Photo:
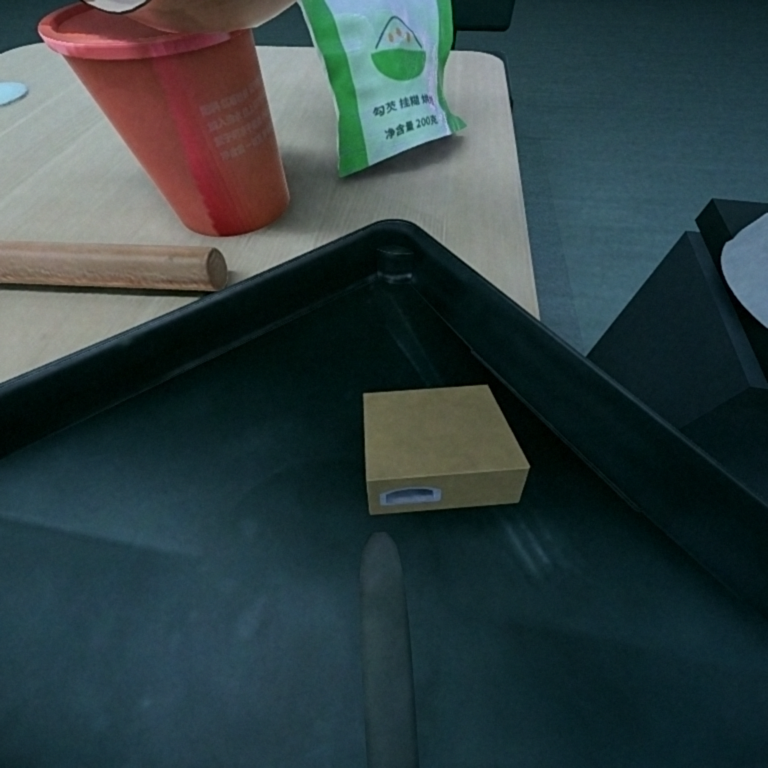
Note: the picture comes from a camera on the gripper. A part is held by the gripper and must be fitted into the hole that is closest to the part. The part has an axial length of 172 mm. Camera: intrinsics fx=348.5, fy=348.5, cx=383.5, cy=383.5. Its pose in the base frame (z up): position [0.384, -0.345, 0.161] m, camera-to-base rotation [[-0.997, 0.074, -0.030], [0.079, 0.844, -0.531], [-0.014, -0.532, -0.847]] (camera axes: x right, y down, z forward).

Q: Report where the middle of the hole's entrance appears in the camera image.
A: (410, 495)
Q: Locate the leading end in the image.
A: (378, 534)
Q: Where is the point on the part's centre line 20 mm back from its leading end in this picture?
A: (383, 606)
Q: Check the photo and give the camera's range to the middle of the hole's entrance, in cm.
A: 11.0 cm
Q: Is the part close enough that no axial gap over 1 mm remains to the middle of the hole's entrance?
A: No
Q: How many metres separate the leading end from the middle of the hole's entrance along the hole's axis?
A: 0.010 m
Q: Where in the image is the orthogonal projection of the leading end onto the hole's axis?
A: (415, 527)
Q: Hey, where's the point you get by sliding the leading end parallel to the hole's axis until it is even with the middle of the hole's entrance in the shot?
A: (376, 502)
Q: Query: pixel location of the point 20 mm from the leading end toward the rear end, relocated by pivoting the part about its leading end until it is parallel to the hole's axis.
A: (383, 614)
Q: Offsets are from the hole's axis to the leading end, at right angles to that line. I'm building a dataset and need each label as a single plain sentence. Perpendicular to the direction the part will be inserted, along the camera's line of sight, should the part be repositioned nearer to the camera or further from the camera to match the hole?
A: It should be repositioned nearer to the camera.
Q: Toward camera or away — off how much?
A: 2 mm away from the camera.
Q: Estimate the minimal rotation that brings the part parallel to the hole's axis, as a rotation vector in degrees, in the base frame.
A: [-10, 0, 0]
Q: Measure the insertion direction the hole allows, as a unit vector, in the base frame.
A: [0.00, -0.93, -0.37]
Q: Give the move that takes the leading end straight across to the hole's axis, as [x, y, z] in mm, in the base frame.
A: [-10.3, -0.8, 1.9]
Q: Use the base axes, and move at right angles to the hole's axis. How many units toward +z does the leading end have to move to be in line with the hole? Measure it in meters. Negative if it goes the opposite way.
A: 0.002
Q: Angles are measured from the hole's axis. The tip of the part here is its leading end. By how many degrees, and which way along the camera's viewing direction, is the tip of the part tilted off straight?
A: 10° away from the camera
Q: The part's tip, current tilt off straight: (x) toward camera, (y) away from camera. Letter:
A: y
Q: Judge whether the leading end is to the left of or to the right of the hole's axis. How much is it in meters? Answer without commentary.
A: 0.010 m left
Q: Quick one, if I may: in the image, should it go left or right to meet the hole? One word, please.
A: right
